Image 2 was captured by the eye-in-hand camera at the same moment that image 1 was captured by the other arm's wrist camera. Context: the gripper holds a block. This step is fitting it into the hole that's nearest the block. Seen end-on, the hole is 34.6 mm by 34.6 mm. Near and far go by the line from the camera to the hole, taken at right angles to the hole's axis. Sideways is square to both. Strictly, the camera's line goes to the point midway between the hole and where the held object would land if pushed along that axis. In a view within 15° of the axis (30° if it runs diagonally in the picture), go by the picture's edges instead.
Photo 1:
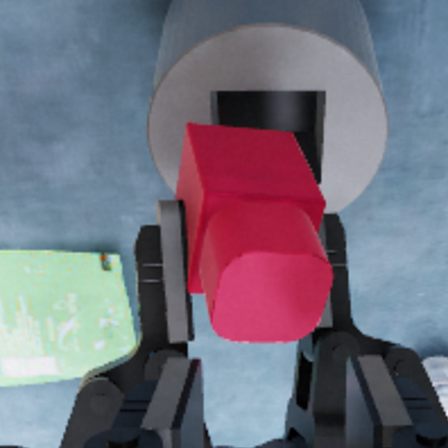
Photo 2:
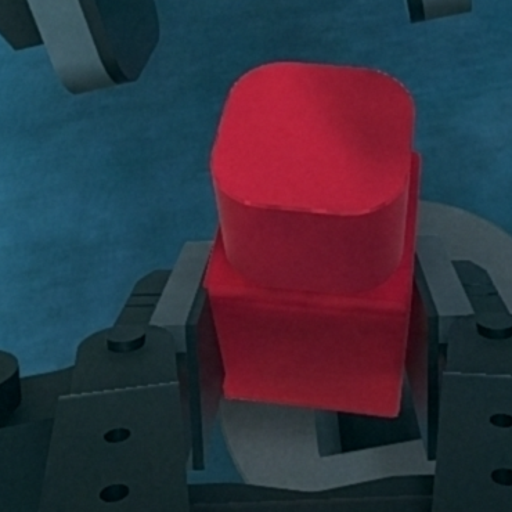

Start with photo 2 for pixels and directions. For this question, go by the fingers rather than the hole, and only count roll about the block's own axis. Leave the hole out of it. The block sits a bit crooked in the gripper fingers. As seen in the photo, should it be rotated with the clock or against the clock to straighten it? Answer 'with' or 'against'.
against

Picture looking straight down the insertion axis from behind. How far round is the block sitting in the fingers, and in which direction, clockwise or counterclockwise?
9° clockwise

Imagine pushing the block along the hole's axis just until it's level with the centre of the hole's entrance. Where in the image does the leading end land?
(339, 364)

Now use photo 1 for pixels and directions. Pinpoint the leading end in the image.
(231, 175)

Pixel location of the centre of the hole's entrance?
(268, 140)

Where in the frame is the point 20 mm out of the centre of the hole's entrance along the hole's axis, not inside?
(269, 179)

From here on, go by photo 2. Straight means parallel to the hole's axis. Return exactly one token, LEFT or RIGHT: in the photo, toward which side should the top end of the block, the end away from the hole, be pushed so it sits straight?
LEFT

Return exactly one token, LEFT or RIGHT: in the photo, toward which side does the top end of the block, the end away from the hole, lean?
RIGHT

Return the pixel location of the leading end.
(322, 330)

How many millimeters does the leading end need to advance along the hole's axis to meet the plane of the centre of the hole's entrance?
19 mm

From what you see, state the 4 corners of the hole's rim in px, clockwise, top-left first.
(302, 296), (457, 266), (492, 426), (318, 457)

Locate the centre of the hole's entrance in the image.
(391, 357)

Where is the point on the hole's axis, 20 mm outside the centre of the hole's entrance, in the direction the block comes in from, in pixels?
(377, 319)

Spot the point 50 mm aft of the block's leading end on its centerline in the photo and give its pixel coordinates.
(316, 165)

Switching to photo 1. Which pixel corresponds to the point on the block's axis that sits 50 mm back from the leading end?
(265, 279)

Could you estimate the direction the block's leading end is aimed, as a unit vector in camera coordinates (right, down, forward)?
[-0.21, -0.63, 0.74]

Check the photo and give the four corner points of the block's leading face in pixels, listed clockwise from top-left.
(186, 120), (294, 132), (271, 223), (171, 217)

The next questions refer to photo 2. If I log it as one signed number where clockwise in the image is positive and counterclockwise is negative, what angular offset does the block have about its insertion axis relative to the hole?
13°

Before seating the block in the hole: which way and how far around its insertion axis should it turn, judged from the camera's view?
counterclockwise 13°

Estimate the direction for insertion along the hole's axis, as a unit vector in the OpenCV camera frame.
[0.17, 0.57, 0.80]

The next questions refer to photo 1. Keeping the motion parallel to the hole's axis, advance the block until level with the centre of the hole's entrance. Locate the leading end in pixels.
(233, 139)

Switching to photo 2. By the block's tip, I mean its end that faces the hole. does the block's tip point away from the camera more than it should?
no

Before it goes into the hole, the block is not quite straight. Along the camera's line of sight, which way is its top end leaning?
Away from the camera
